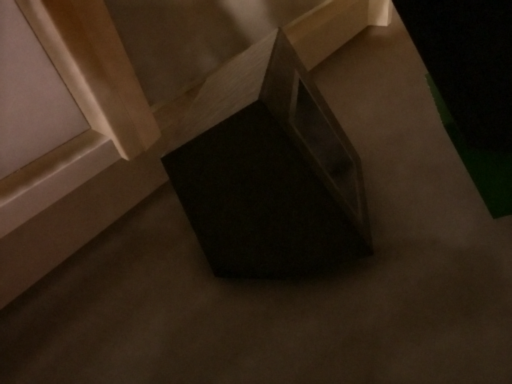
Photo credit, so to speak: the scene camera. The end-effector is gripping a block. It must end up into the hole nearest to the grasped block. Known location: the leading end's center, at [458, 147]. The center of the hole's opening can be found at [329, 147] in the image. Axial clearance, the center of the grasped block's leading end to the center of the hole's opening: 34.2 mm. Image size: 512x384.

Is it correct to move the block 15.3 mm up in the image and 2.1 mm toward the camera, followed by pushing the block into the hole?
Not yet. Swing the block's rear end 5° away from the camera, pivoting on its leading end. Then make that move, and slide it straight in.
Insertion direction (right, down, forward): [-0.80, 0.34, 0.49]
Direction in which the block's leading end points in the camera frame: [-0.74, 0.35, 0.57]
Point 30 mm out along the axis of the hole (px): [422, 105]
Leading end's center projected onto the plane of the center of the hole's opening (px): [348, 188]
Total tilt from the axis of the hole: 6°
